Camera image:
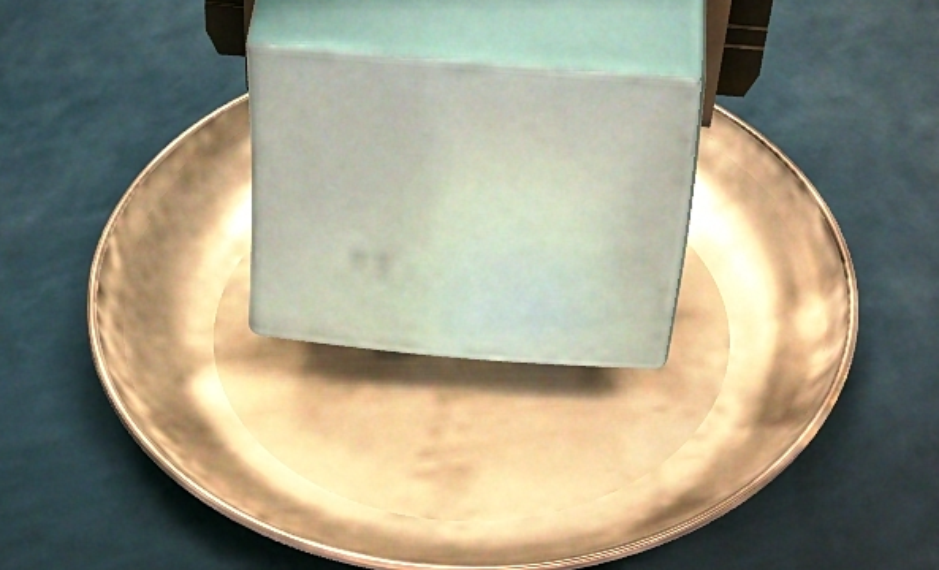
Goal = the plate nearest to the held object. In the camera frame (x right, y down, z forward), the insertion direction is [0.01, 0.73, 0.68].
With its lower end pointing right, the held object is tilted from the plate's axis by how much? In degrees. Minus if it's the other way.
-2
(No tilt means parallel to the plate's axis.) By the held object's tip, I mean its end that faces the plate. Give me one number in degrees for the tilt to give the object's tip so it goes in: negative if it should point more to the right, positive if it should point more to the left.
-2°
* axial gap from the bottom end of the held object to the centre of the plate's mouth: 5.1 mm
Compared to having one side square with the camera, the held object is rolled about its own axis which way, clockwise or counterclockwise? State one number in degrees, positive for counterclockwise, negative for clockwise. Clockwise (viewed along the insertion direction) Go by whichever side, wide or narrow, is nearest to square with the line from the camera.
-2
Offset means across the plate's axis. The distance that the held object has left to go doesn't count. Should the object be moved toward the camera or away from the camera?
toward the camera
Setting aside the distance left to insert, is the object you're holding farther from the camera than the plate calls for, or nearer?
Farther
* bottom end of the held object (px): [466, 220]
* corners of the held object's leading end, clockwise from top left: [290, 79], [670, 107], [664, 379], [240, 345]
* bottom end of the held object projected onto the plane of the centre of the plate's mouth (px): [466, 241]
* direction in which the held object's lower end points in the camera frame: [-0.03, 0.69, 0.72]
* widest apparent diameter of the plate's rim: 751 px
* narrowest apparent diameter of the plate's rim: 511 px
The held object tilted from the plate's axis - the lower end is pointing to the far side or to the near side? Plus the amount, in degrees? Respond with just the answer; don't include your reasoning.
far side, 3°
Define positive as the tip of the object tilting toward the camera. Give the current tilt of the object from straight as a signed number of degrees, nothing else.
-3
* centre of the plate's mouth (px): [471, 277]
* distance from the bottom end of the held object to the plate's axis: 9.6 mm
